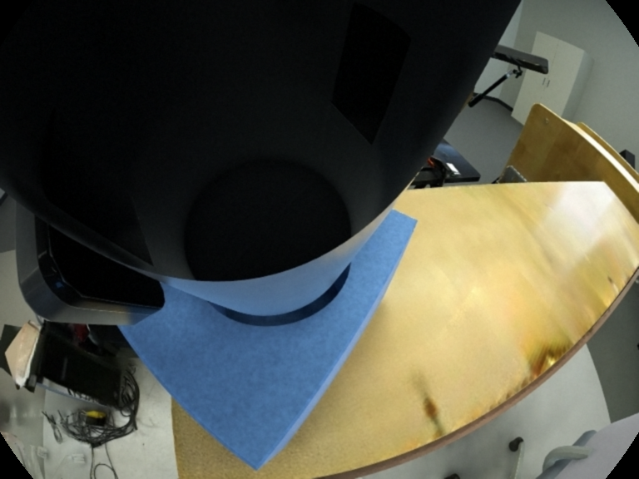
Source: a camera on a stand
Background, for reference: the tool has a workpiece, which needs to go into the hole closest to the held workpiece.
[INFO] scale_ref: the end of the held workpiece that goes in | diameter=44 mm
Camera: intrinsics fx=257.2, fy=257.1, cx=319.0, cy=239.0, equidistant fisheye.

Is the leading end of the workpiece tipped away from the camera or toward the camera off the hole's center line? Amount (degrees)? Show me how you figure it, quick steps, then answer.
If it were straight, the workpiece would be seen about 44° from end-on
It's seen about 23° from end-on
Its upper end leans 44 - 23 = 21° toward the camera, so its leading end points away from the camera
So: Away, 21°
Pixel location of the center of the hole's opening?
[270, 251]
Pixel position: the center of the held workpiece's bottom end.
[264, 228]
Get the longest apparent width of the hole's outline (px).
156 px
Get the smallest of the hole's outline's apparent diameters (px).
125 px
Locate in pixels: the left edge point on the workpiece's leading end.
[185, 246]
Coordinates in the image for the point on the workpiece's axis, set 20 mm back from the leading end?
[252, 187]
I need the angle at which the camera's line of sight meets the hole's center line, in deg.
39°
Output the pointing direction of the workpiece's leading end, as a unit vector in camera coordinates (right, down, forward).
[-0.08, 0.34, 0.94]
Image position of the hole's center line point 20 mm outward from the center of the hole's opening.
[259, 196]
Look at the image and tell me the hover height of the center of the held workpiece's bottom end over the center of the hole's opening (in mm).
9.4 mm
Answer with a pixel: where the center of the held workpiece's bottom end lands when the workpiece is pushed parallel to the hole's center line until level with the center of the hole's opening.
[269, 251]
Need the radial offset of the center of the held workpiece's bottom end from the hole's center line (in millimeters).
0.2 mm
